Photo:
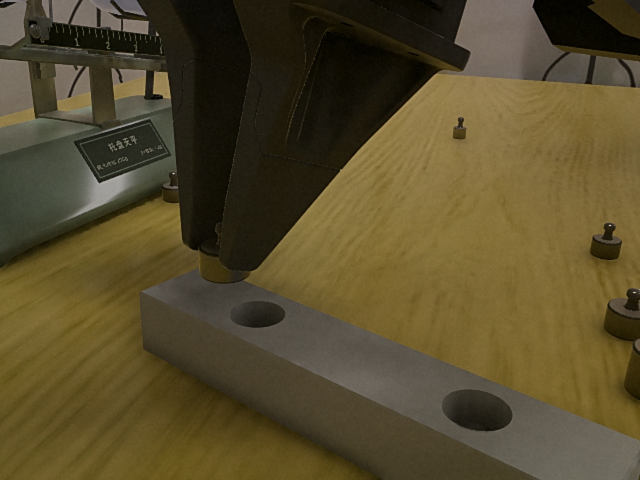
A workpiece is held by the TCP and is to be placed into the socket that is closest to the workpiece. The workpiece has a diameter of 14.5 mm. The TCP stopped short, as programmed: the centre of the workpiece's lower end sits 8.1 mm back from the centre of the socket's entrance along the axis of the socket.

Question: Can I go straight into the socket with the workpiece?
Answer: Not yet. Shift the workpiece 8.6 mm right and 9.5 mm closer to the camera. Then guide it straight in.

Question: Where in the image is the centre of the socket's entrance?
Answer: (257, 313)

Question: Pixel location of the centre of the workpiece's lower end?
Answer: (225, 273)

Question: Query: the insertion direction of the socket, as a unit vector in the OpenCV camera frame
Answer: [-0.03, 0.93, 0.38]

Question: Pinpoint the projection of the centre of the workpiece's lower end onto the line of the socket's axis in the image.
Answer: (257, 287)

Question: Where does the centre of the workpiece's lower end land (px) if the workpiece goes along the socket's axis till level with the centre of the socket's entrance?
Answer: (226, 298)
